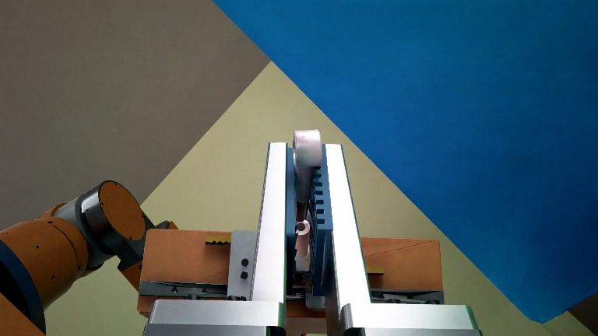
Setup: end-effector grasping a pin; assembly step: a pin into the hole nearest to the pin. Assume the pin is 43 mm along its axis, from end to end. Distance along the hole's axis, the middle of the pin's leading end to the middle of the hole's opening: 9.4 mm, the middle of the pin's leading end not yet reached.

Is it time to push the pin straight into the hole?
Not yet. Move the pin 1 mm right and 2 mm away from the camera. Then push it straight in.
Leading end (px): (300, 218)
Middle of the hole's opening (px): (300, 227)
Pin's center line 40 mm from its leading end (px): (307, 143)
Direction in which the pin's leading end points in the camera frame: [-0.05, 0.59, 0.81]
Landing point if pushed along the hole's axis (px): (298, 231)
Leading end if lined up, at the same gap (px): (302, 213)
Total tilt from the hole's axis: 2°
